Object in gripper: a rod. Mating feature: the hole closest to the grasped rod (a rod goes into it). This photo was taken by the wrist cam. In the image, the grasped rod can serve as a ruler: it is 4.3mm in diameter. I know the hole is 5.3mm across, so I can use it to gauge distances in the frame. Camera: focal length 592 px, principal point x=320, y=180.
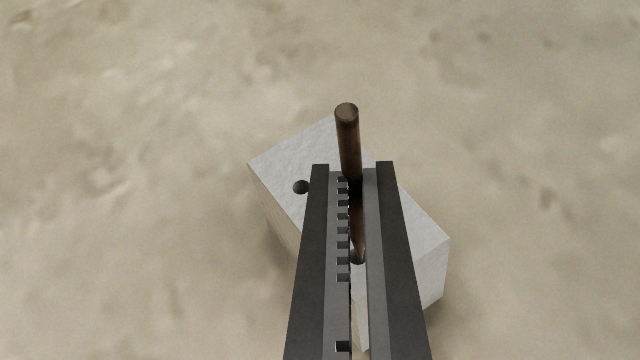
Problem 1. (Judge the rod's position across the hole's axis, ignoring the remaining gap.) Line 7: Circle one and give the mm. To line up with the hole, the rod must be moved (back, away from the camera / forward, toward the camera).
Back, away from the camera, 1.6 mm

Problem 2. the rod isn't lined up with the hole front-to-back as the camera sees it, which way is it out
forward, toward the camera

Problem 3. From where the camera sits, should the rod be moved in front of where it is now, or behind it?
behind

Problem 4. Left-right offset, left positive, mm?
-0.6 mm

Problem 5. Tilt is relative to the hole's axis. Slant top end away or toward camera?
away
